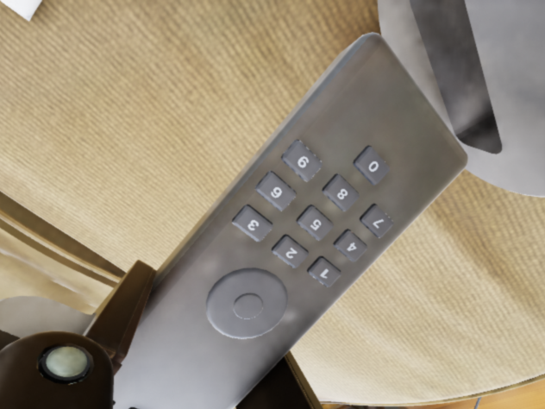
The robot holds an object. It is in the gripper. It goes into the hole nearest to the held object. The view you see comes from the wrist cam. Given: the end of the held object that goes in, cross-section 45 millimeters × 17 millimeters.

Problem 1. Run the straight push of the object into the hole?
Not yet. Tilt the object's rear end 16.5° up in the image and 11.9° away from the camera, pivoting on its leading end. Then guide it straight in.
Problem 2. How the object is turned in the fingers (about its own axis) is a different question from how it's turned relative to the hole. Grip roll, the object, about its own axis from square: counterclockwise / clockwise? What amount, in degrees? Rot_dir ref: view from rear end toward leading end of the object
counterclockwise, 1.1°
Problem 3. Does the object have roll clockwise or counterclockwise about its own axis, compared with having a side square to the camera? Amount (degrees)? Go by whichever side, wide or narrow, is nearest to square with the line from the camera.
clockwise, 25.8°
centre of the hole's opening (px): [455, 74]
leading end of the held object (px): [411, 102]
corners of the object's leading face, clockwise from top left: [346, 48], [380, 21], [476, 158], [430, 154]
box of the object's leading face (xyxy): [346, 21, 476, 158]
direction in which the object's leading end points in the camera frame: [0.66, -0.75, -0.10]
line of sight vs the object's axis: 60.0°
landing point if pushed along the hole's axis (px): [455, 74]
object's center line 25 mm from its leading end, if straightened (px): [328, 155]
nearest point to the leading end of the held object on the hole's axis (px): [411, 102]
